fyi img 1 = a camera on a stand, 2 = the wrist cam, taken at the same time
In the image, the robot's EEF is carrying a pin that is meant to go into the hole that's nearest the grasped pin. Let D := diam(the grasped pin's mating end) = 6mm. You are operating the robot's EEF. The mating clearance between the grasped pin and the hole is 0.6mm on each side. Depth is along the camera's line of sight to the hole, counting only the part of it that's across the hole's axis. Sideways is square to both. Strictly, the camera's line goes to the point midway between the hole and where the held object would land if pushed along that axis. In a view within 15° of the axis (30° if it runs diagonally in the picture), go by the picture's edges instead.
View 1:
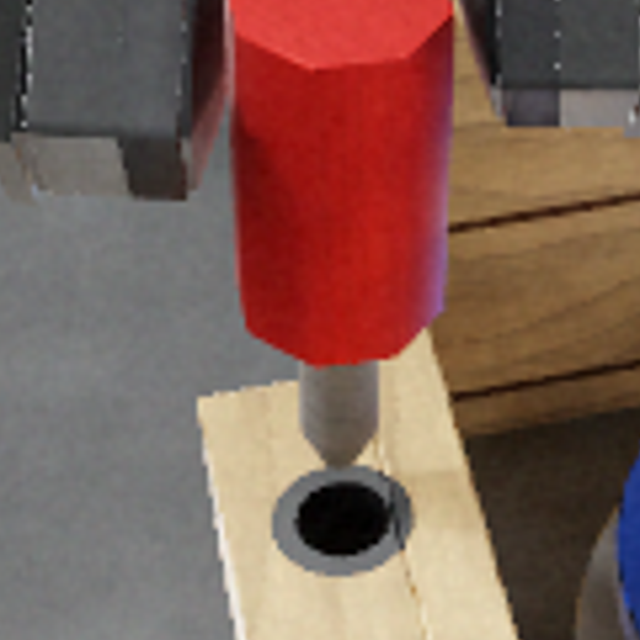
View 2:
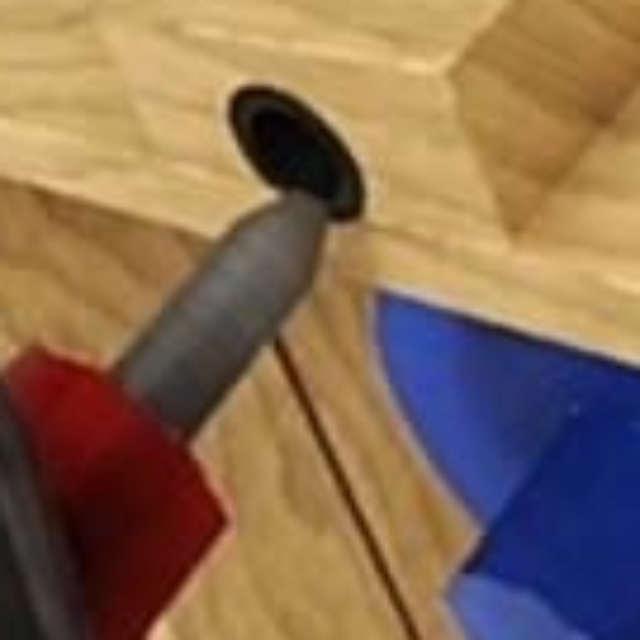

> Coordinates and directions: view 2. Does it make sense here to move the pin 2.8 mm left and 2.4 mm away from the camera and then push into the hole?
Not yet. Swing the pin's back end 4° left, pivoting on its leading end. Then make that move, and push it straight in.
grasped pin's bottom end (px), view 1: (339, 456)
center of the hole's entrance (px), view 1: (342, 519)
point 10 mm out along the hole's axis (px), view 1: (334, 437)
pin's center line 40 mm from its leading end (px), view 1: (339, 63)
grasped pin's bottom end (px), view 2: (311, 205)
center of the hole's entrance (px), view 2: (295, 154)
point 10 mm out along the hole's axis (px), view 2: (192, 261)
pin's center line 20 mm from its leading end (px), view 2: (97, 470)
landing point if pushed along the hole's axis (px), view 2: (342, 172)
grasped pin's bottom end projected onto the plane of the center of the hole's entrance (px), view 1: (341, 481)
